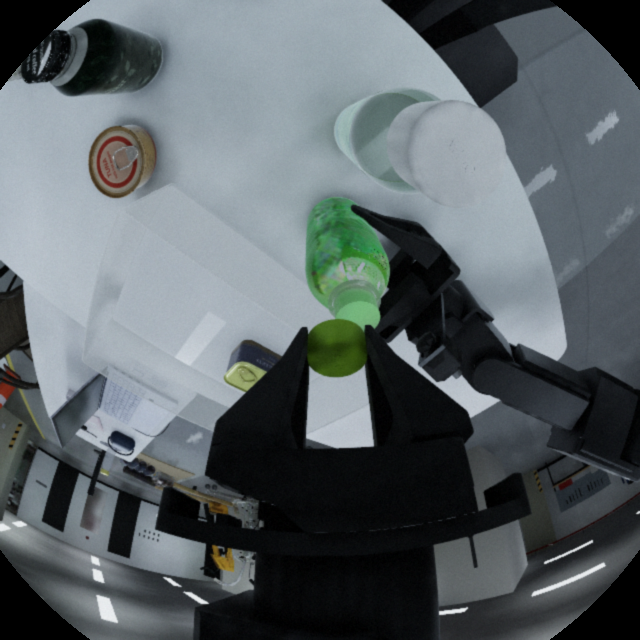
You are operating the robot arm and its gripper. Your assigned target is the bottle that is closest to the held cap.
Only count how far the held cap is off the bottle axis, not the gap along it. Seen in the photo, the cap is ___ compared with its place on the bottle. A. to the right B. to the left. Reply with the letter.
B
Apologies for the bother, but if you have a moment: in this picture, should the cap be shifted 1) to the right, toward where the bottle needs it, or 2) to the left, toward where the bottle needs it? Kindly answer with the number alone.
1
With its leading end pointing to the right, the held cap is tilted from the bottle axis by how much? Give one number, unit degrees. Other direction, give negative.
1
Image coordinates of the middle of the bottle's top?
x=358, y=319
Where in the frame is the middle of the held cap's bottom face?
x=336, y=340
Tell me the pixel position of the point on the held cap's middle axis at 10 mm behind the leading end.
x=337, y=355
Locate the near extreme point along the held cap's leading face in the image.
x=332, y=319
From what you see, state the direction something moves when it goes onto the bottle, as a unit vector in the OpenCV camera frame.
[-0.02, -0.66, 0.75]
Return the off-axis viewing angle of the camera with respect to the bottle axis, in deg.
42°
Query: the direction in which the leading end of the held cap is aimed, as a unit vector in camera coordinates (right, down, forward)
[-0.01, -0.67, 0.74]
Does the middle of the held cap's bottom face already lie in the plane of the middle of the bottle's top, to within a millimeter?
No
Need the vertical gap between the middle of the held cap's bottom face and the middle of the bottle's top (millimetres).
15 mm
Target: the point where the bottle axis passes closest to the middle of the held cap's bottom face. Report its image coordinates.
x=361, y=339
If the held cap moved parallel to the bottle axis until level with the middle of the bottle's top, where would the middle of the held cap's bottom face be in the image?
x=334, y=321
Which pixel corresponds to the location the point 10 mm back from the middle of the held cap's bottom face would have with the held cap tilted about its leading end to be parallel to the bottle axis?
x=337, y=354
